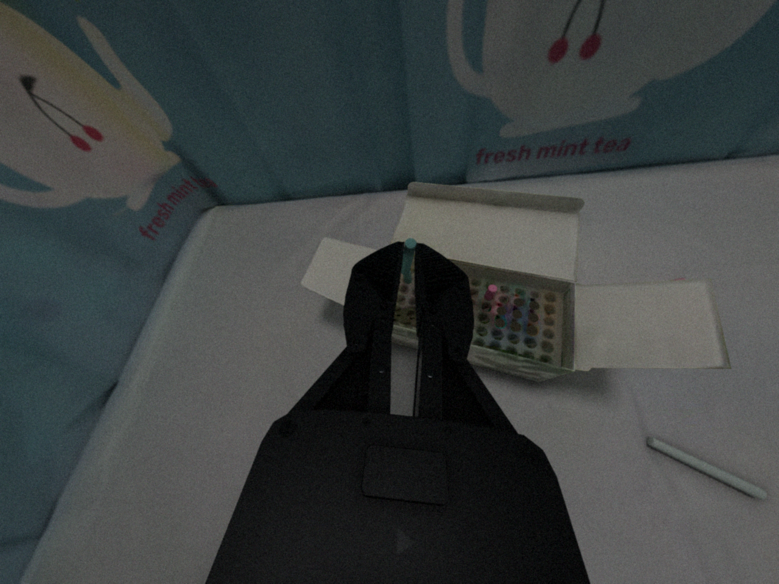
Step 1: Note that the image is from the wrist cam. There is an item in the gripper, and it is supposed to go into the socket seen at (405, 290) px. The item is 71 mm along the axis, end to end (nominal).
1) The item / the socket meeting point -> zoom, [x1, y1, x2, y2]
[360, 220, 460, 320]
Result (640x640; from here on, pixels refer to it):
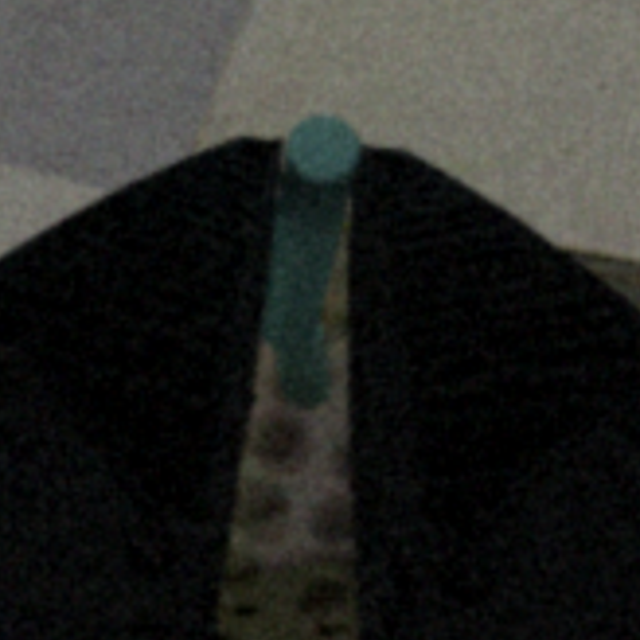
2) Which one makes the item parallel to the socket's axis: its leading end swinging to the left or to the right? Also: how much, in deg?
5° right
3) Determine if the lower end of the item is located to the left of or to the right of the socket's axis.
right
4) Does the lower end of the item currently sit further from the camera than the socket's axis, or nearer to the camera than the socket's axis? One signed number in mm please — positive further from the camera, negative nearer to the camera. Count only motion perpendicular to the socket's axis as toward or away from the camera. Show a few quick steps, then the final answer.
Leading end at (288, 325), socket at (286, 451)
Gap along the axis ≈ 27.6 mm
Pushed straight in, it lands at (304, 410)
Its miss has a component of 36.7 px further from the camera
Scale that way ≈ 5.43 px/mm
Offset = 36.7 / 5.43 = 6.8 mm
So: +6.8
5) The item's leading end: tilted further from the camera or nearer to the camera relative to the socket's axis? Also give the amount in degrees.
16° further
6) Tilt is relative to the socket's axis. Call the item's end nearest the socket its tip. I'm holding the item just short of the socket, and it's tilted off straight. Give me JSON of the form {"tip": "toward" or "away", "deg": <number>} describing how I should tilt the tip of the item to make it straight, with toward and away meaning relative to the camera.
{"tip": "toward", "deg": 16}
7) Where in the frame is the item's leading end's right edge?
(317, 320)
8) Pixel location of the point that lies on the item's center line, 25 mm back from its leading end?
(298, 275)
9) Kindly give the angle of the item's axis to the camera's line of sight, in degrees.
16
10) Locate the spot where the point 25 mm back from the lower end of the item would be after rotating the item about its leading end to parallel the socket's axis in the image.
(271, 231)
